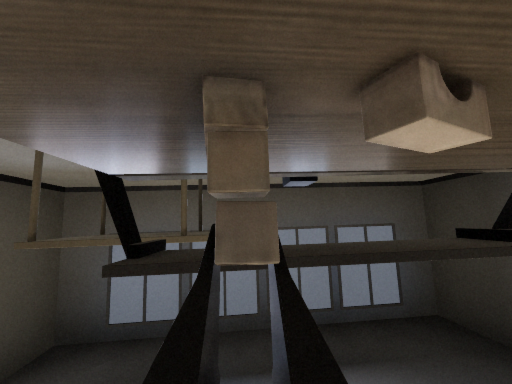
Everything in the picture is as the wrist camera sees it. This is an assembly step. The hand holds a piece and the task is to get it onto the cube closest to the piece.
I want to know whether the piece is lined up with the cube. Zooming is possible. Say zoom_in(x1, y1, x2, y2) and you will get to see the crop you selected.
zoom_in(180, 170, 300, 290)
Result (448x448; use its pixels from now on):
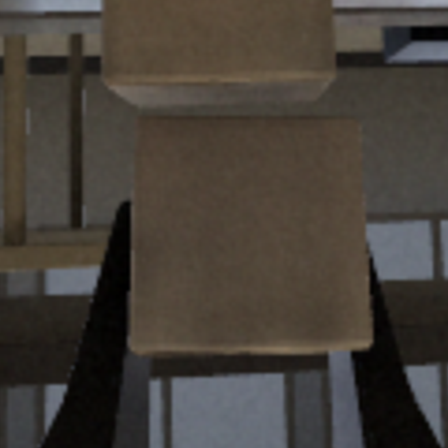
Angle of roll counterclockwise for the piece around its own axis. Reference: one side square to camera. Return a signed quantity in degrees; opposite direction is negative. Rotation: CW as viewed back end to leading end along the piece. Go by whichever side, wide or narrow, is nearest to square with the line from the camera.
-5
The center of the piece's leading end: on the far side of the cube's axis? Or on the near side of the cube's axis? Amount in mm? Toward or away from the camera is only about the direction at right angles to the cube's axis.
Hard to tell from this view: probably between 10.0 mm to the near side and 9.0 mm to the far side. I'd look again from closer, or from another side.
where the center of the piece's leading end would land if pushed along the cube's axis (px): (238, 98)
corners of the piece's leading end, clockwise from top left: (134, 112), (361, 116), (321, 166), (139, 164)
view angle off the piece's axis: 76°
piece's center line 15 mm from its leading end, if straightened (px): (242, 248)
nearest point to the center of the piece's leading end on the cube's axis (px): (224, 141)
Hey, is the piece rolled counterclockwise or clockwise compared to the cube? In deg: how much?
5° clockwise
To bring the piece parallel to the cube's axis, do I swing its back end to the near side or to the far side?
far side
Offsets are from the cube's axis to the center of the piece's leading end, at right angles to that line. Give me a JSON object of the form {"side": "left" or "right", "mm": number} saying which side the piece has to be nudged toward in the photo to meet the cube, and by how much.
{"side": "left", "mm": 2.2}
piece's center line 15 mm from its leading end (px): (240, 248)
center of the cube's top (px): (223, 96)
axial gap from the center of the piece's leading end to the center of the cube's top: 6.4 mm
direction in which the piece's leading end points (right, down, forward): [-0.02, -0.95, 0.31]
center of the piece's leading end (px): (239, 142)
